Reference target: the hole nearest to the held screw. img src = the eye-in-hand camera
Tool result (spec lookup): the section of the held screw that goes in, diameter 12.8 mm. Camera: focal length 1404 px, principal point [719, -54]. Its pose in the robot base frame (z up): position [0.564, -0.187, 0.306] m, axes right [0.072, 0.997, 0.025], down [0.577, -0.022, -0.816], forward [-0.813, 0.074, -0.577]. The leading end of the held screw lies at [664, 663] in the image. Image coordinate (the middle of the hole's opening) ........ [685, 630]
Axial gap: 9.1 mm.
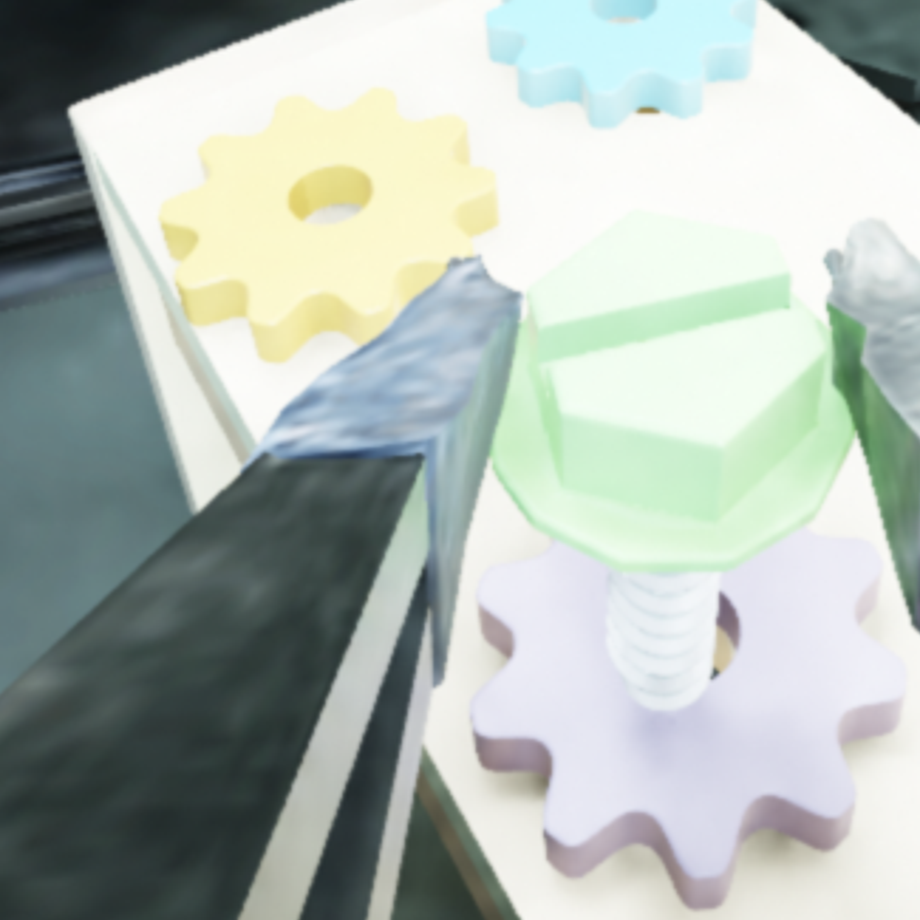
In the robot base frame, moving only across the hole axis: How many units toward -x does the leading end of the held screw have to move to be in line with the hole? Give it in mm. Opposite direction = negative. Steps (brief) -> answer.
Move to the right ≈ 2.4 mm, along [0.06, 1.00, 0.00]
Move further from the camera ≈ 8.9 mm, along [-1.00, 0.06, 0.00]
x: 2.4 × 0.06 + 8.9 × -1.0 = -8.8 mm
=> 8.8

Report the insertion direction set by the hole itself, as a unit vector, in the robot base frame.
[0.00, 0.00, -1.00]

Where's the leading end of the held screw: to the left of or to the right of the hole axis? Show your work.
Bottom at [664, 663], hole at [685, 630]
Gap along the axis ≈ 9.1 mm
Pushed straight in, it lands at [664, 703]
Its miss has a component of 20.1 px to the left
Scale that way ≈ 8.34 px/mm
Offset = 20.1 / 8.34 = 2.4 mm
=> left

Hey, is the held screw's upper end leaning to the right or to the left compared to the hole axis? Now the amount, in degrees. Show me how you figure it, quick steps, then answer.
Bottom at [664, 663]
50 mm back along its center line: [678, 385]
If it were straight, that would be at [666, 383]
The difference has a component of 12.0 px to the right
At about 10.76 px/mm, that's 12.0 / 10.76 = 1.1 mm
Its upper end leans asin(1.1 / 50) = 1° that way, so its bottom points to the left
=> right, 1 degree

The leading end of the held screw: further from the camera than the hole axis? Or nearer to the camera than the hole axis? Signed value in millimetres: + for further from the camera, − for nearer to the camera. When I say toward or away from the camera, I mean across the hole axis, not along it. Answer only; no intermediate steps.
-8.9

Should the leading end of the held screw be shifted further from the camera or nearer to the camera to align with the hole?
further

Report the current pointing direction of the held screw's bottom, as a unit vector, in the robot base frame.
[-0.01, -0.02, -1.00]

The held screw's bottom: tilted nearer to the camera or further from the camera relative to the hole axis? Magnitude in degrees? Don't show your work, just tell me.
0 degrees

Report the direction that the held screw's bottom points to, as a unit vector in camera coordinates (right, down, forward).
[-0.05, 0.81, 0.58]
